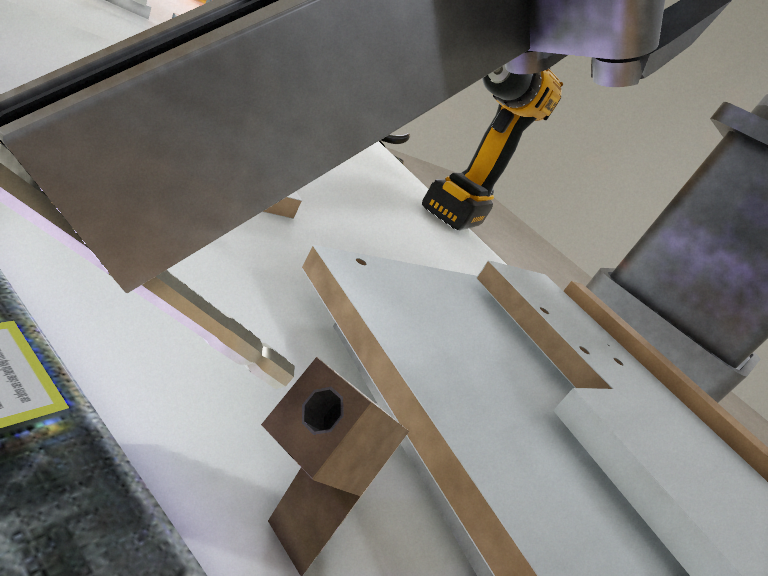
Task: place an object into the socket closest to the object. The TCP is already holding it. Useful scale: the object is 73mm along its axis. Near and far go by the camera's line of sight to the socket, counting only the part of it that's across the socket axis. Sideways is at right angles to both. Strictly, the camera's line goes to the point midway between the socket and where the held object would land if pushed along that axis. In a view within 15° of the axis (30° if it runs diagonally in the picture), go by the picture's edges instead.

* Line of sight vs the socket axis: 32°
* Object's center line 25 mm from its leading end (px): (198, 314)
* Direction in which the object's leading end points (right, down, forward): [0.40, 0.53, 0.75]
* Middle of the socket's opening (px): (322, 410)
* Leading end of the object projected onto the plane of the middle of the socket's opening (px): (321, 400)
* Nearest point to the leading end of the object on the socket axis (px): (281, 385)
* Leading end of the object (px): (281, 374)
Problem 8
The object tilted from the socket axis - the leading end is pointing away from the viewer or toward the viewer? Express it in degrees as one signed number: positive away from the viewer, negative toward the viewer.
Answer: -5
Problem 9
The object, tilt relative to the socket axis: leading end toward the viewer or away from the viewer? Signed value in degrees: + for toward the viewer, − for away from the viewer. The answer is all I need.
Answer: 5
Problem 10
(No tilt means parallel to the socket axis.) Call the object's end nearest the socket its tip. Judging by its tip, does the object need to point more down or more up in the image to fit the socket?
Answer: up
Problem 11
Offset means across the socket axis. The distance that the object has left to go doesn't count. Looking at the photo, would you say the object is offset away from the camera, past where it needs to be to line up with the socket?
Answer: Yes
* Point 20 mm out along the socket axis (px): (277, 382)
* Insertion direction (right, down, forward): [0.35, 0.47, 0.81]
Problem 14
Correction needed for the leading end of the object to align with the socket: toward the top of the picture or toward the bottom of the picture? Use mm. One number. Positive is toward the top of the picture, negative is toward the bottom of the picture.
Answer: -1.8
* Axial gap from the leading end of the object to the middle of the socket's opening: 18.2 mm
